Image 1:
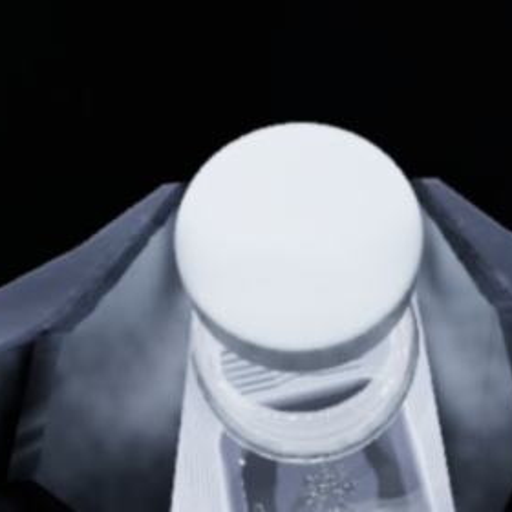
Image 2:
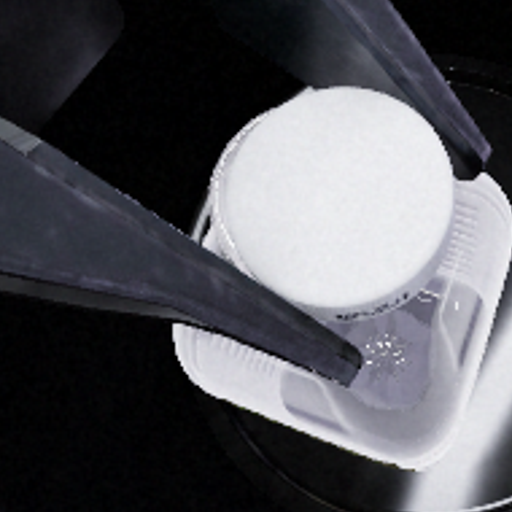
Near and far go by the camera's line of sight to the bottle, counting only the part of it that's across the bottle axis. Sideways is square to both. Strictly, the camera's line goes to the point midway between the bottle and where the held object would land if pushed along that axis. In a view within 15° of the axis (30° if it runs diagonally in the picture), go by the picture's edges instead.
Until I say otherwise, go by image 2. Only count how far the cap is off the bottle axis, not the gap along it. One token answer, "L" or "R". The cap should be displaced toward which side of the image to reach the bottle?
L

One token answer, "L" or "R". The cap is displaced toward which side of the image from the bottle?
R

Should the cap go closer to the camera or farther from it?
Farther
